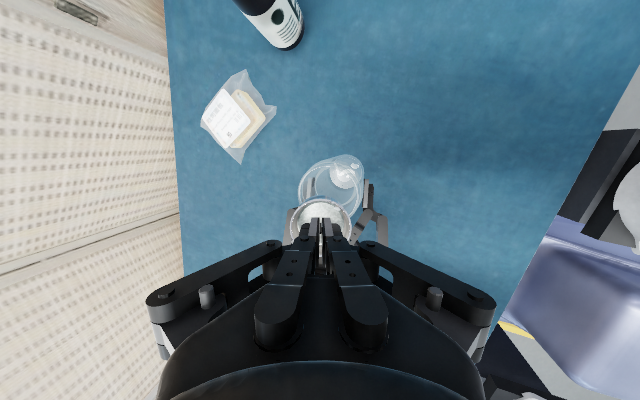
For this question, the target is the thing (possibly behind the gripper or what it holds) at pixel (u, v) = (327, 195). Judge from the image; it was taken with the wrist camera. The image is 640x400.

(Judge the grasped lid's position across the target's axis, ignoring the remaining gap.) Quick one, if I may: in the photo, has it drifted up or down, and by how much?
Down, 19.5 mm

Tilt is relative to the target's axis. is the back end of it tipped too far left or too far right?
right

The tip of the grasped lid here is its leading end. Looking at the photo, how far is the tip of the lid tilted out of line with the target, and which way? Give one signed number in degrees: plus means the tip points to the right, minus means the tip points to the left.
-12.1°

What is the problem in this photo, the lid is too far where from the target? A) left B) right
A

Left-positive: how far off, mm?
3.4 mm
